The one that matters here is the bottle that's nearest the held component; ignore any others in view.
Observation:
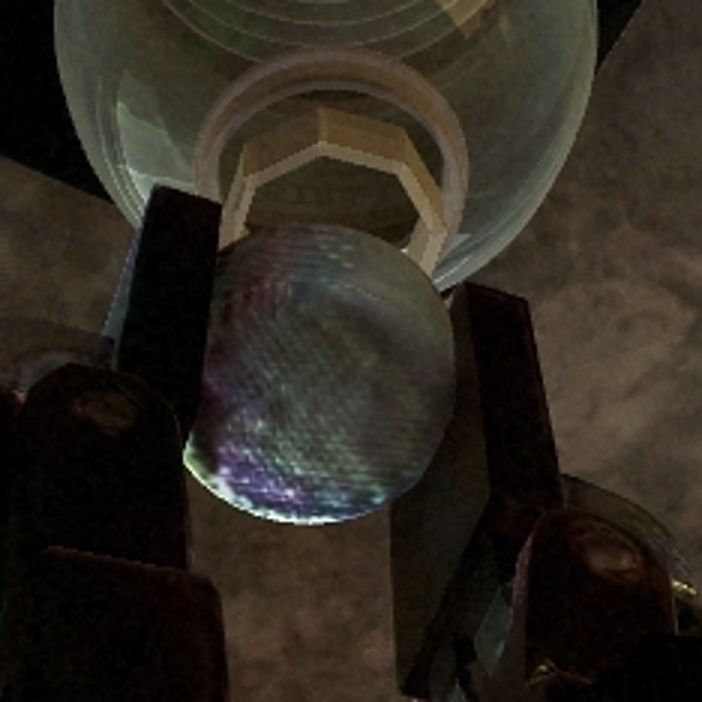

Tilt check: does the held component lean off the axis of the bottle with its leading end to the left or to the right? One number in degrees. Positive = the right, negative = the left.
+1
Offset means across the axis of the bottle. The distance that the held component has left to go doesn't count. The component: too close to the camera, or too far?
Too far
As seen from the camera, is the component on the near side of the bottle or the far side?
far
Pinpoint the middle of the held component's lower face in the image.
(310, 346)
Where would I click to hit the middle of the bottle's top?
(332, 243)
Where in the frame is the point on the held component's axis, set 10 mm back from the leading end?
(308, 407)
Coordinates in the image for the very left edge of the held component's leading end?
(168, 347)
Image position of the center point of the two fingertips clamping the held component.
(308, 318)
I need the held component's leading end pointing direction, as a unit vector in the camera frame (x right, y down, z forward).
[-0.01, -0.42, 0.91]
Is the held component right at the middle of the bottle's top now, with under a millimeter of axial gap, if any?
no
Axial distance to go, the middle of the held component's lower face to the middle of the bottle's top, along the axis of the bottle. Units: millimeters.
5.1 mm
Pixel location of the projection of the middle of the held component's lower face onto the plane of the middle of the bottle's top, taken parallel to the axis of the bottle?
(310, 317)
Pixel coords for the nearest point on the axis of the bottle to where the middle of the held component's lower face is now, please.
(333, 270)
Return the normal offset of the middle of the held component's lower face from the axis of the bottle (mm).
8.5 mm
